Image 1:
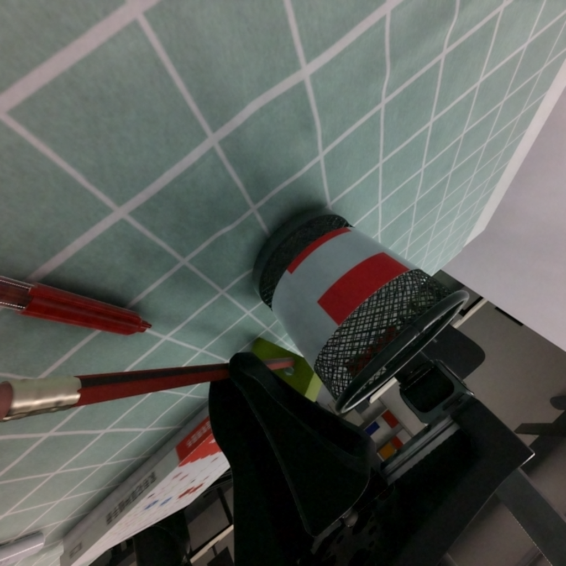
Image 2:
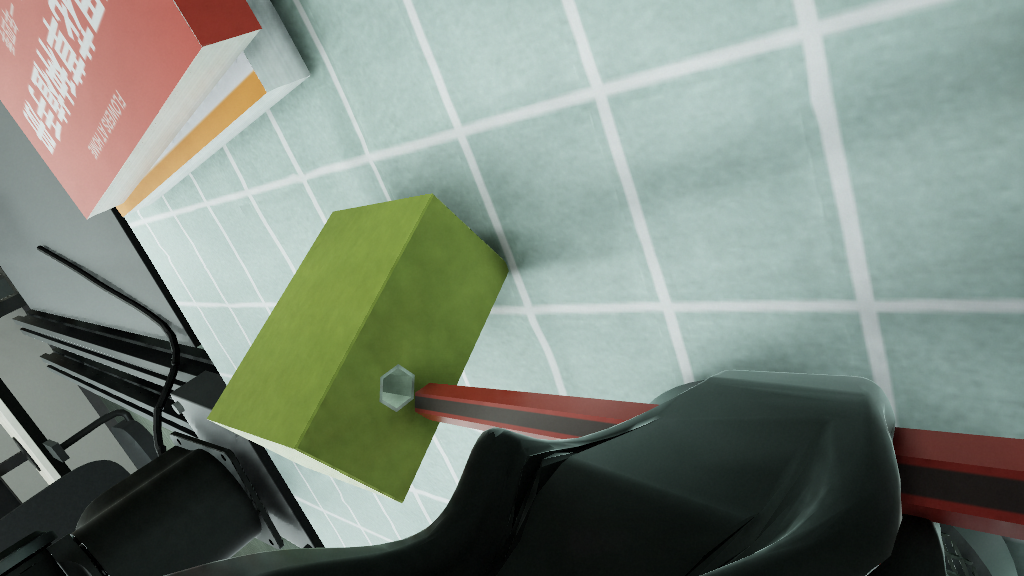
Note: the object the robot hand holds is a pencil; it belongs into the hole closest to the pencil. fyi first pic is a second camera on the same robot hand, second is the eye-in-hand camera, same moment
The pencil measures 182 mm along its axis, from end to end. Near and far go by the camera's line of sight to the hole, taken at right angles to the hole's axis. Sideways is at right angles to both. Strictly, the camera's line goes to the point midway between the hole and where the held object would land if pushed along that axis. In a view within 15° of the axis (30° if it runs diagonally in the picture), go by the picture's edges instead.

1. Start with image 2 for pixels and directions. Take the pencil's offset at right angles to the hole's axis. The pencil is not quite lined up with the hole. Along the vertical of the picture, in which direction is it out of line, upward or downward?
Downward
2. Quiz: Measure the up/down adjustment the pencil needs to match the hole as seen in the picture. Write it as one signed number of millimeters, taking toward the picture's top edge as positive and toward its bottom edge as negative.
+1.6 mm
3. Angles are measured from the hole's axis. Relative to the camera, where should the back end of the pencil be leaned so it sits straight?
Away from the camera
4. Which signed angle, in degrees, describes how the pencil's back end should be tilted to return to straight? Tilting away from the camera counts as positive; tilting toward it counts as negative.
+12.4°
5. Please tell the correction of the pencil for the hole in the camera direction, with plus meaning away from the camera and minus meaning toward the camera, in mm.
-6.5 mm
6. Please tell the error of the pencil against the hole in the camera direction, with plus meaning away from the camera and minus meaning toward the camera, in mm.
+6.5 mm
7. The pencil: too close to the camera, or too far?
Too far
